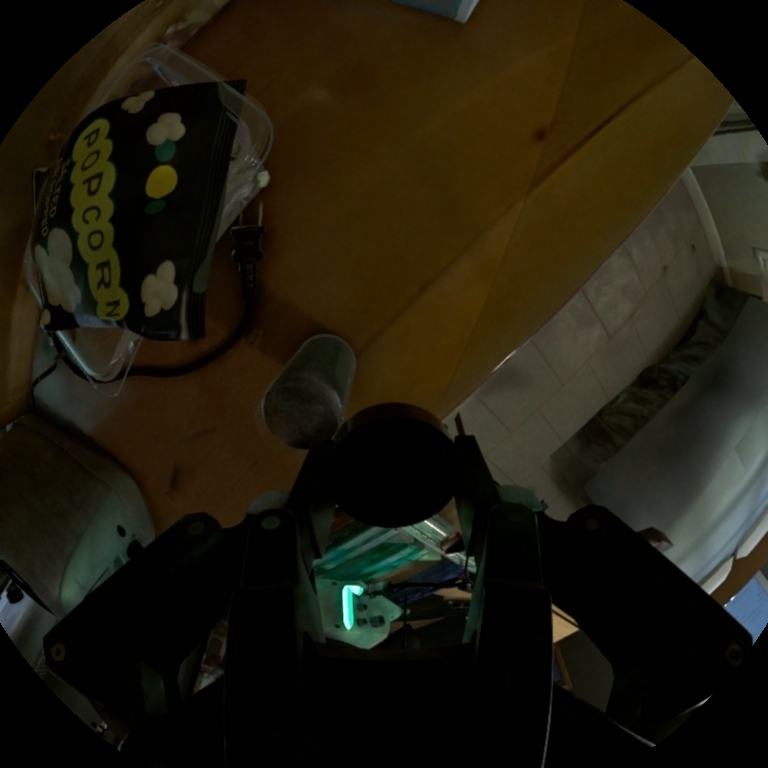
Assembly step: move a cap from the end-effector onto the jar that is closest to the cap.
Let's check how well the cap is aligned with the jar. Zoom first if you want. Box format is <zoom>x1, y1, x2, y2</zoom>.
<zoom>160, 280, 530, 650</zoom>
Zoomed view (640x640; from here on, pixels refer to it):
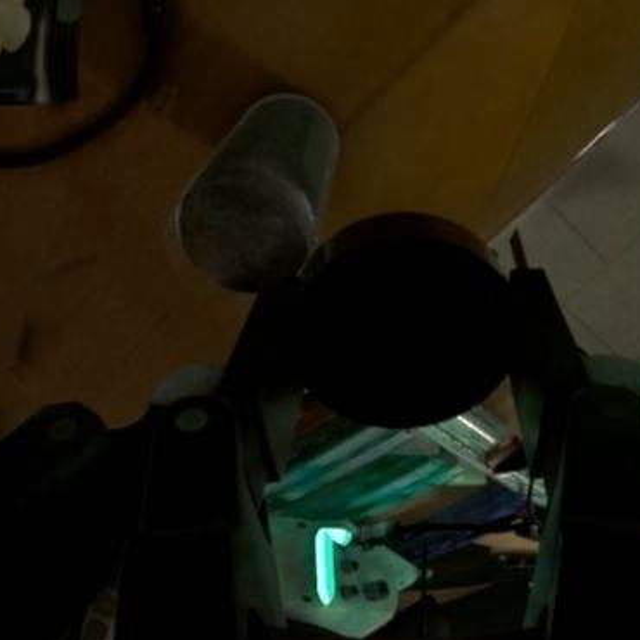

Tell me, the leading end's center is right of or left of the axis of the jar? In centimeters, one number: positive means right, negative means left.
4.03

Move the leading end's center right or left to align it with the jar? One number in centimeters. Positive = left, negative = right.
4.03

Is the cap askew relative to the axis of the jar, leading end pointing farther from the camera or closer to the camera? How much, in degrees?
Farther, 4.6 degrees

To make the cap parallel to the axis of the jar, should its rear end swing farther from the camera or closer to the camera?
Farther

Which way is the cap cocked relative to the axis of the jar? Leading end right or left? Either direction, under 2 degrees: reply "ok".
ok

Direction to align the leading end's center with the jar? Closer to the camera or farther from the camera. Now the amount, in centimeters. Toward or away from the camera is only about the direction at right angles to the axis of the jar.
Farther, 1.28 cm

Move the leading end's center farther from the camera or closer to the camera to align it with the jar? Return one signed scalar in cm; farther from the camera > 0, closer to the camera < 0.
1.28

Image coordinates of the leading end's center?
(401, 310)

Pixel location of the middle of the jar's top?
(242, 238)

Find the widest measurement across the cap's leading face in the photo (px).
214 px

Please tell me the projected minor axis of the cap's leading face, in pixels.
180 px

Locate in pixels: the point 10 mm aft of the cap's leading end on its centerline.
(405, 338)

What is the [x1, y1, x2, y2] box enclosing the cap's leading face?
[294, 210, 507, 392]

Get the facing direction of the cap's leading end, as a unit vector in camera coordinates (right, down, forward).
[-0.04, -0.31, 0.95]

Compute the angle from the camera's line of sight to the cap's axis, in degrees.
32.3 degrees

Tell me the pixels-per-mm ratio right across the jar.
3.6

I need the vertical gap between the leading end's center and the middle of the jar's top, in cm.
3.55 cm

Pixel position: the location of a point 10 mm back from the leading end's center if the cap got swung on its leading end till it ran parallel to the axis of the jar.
(403, 341)

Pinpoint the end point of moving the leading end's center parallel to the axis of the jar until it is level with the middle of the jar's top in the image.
(397, 230)
